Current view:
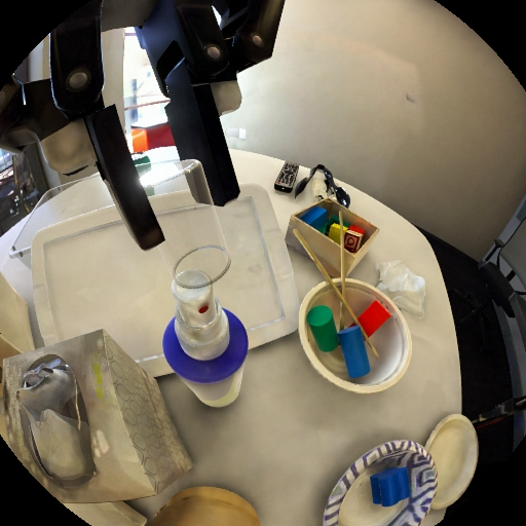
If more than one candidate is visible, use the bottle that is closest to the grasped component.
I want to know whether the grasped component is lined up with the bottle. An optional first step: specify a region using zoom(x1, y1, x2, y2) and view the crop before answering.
zoom(90, 140, 310, 360)
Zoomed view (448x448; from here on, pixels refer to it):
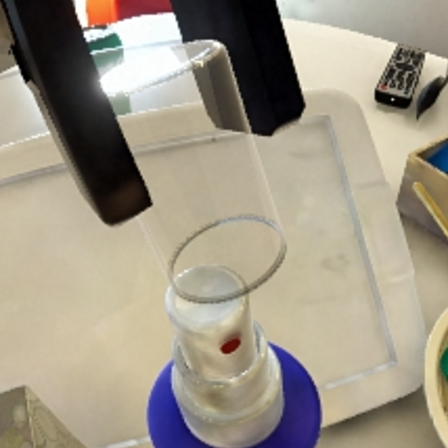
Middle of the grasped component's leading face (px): (225, 256)
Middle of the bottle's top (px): (206, 294)
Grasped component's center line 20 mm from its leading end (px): (188, 163)
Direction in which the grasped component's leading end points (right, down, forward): [0.13, 0.74, 0.66]
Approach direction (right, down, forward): [-0.13, 0.69, 0.71]
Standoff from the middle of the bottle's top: 5.0 mm
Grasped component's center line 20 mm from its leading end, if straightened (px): (218, 166)
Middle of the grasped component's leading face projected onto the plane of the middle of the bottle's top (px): (227, 274)
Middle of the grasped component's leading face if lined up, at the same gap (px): (203, 276)
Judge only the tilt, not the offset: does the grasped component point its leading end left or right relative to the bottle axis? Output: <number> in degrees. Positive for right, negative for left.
13
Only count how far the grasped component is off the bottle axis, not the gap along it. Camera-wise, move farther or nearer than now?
Nearer
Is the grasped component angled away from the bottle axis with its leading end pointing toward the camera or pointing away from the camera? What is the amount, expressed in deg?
9° toward
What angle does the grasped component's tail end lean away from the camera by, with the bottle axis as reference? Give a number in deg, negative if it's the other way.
9
